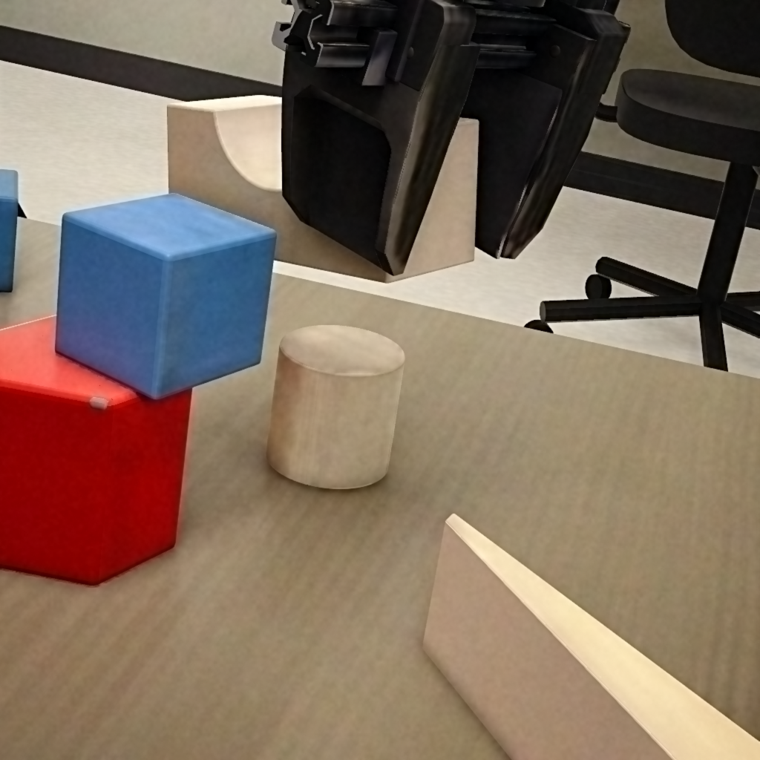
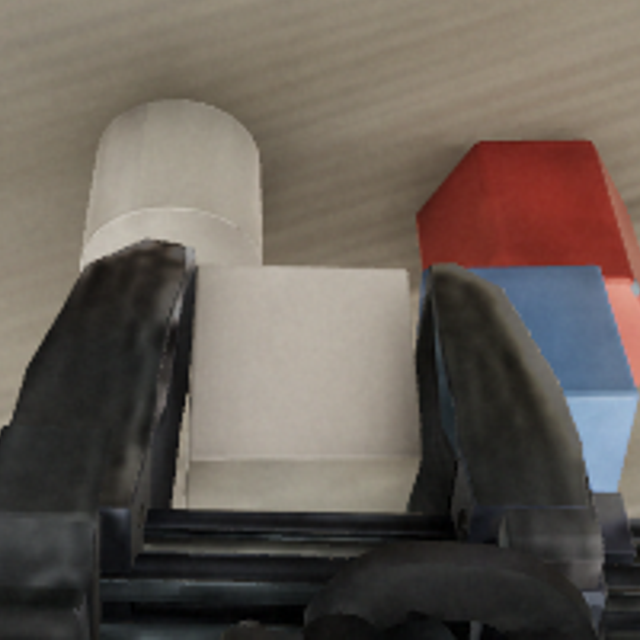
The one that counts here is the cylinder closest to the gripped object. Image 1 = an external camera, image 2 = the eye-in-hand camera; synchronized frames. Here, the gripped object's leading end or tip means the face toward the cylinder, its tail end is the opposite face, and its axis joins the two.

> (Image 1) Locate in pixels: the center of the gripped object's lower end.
x=317, y=249
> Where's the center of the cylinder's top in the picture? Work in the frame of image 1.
x=342, y=348
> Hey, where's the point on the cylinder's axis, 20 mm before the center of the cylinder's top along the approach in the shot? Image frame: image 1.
x=355, y=267
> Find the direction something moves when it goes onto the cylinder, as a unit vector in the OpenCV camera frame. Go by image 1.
[-0.15, 0.91, 0.39]
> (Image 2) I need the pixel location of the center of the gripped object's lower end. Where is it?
x=285, y=386
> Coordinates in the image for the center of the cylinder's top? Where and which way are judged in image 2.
x=172, y=272
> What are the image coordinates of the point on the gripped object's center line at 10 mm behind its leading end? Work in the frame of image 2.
x=286, y=445
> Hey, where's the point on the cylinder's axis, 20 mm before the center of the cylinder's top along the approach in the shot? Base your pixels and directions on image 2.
x=166, y=361
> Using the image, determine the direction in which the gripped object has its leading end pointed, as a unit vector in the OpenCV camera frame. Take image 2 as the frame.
[-0.10, -0.74, 0.67]
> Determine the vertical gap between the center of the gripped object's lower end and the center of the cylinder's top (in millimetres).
28.2
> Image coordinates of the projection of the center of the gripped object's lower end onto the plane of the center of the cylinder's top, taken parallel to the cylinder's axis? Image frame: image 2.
x=282, y=259
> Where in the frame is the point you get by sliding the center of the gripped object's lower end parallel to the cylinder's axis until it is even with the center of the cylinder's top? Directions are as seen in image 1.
x=301, y=370
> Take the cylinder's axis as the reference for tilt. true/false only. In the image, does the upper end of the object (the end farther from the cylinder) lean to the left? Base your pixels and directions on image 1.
true
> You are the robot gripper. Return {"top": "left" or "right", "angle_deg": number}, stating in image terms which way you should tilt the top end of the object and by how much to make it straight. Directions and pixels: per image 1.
{"top": "right", "angle_deg": 8}
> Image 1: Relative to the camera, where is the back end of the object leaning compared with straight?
Away from the camera
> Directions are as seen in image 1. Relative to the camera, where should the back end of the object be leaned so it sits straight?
Toward the camera
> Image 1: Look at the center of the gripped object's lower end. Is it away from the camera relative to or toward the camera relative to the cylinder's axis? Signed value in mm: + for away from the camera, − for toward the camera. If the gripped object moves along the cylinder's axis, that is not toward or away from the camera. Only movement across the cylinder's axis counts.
-16.4
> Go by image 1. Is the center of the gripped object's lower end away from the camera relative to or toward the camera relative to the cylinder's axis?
Toward
